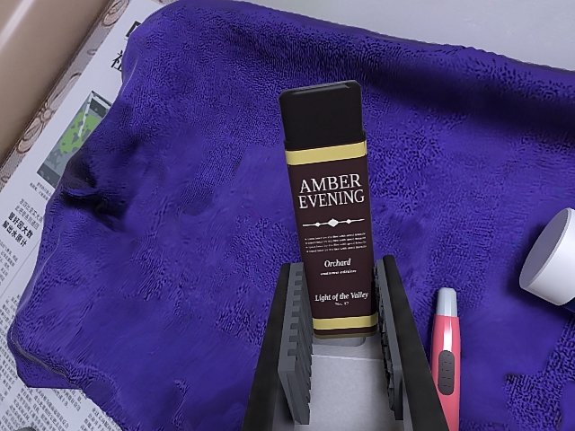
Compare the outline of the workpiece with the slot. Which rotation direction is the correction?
Clockwise

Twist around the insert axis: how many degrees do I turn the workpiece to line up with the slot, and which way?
10°, clockwise

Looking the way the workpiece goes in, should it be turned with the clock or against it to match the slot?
With it

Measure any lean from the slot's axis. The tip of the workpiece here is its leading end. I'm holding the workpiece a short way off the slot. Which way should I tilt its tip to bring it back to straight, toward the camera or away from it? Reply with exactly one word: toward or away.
toward

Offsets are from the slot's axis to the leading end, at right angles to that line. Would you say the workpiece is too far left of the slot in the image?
No

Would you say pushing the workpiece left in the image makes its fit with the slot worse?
No

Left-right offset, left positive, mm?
-4.9 mm

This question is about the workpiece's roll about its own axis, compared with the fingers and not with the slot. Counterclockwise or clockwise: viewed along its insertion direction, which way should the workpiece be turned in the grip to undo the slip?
It should be turned clockwise in the grip.

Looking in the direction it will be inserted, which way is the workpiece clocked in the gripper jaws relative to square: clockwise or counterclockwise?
Counterclockwise
